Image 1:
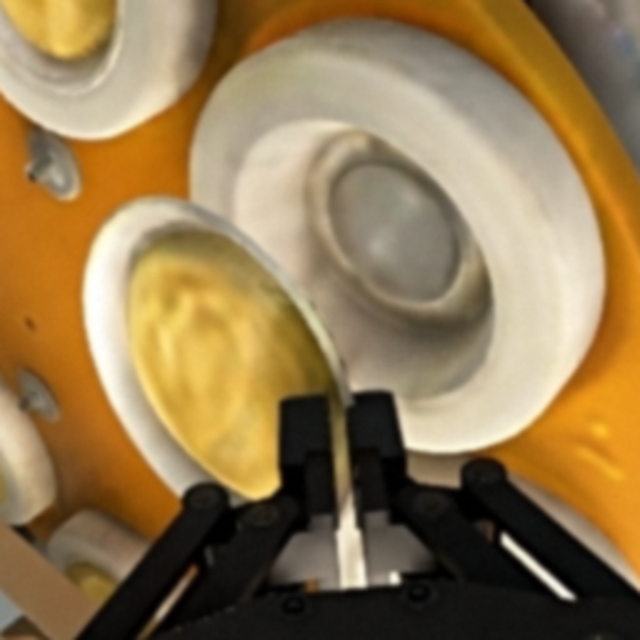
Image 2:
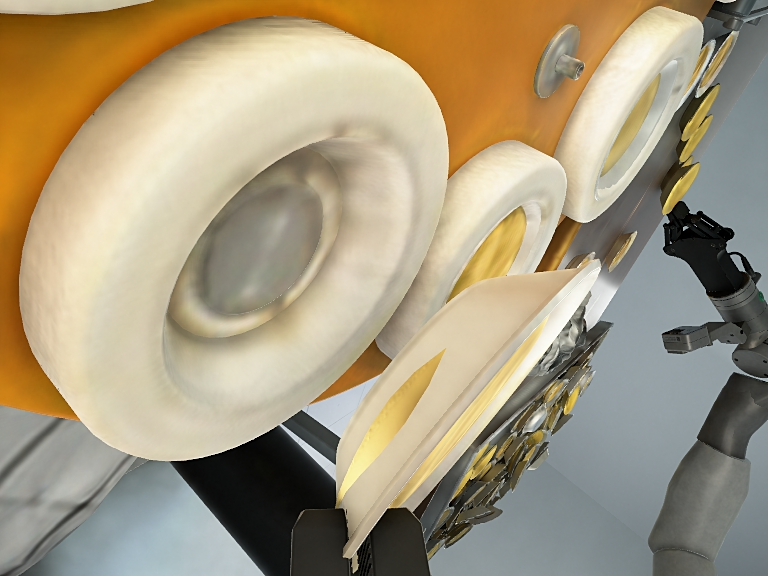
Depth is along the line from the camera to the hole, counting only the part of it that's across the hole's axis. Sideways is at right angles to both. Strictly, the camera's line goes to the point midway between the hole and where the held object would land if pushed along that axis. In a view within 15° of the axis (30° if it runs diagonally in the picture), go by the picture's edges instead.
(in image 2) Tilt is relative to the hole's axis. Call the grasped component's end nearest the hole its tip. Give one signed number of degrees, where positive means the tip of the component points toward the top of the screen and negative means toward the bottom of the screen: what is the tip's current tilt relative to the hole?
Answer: 2
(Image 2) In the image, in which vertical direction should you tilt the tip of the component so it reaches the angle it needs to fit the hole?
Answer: Down
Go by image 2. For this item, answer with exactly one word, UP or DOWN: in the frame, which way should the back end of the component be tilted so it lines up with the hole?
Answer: UP
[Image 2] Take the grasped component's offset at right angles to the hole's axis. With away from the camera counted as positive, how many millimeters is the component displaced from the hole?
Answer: -1 mm
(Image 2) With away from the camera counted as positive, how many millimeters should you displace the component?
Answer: 1 mm
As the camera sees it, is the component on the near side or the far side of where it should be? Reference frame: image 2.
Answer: the near side
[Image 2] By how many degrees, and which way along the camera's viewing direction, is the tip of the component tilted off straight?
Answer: 6° toward the camera
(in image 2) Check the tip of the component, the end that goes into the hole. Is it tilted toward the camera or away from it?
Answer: Toward the camera
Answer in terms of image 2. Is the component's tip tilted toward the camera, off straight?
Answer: Yes.
